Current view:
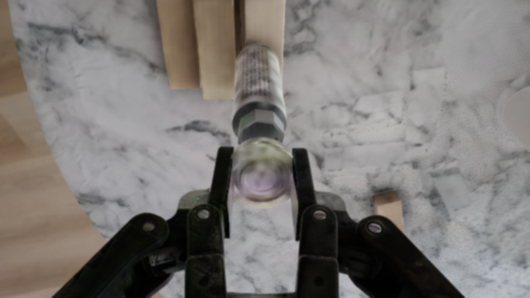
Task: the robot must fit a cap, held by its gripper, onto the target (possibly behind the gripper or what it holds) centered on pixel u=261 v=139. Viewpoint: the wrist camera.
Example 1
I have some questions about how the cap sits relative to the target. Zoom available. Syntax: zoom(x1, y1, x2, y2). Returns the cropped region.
zoom(200, 100, 320, 220)
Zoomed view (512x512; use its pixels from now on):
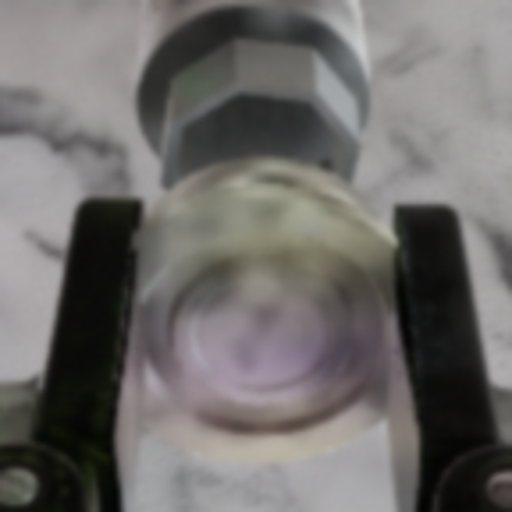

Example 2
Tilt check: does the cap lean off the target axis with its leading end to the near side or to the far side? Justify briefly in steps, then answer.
If it were straight, the cap would be seen about 39° from end-on
It's seen about 36° from end-on
Its rear end leans 39 - 36 = 3° to the near side, so its leading end points to the far side
Answer: far side

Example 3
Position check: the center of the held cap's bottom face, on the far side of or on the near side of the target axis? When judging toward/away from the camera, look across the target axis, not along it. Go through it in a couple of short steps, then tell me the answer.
Leading end at (262, 265), target at (260, 166)
Gap along the axis ≈ 15.1 mm
Pushed straight on, it lands at (258, 183)
Its miss has a component of 17.8 px to the far side
Scale that way ≈ 6.89 px/mm
Offset = 17.8 / 6.89 = 2.6 mm
Answer: far side

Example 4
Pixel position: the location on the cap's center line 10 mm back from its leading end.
(262, 321)

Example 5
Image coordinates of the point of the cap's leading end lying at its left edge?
(131, 269)

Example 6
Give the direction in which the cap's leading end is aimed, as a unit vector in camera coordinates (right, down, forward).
[-0.01, -0.56, 0.83]

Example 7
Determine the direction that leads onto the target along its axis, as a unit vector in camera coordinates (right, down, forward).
[-0.03, -0.61, 0.79]

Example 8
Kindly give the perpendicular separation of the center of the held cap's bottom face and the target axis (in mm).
2.6
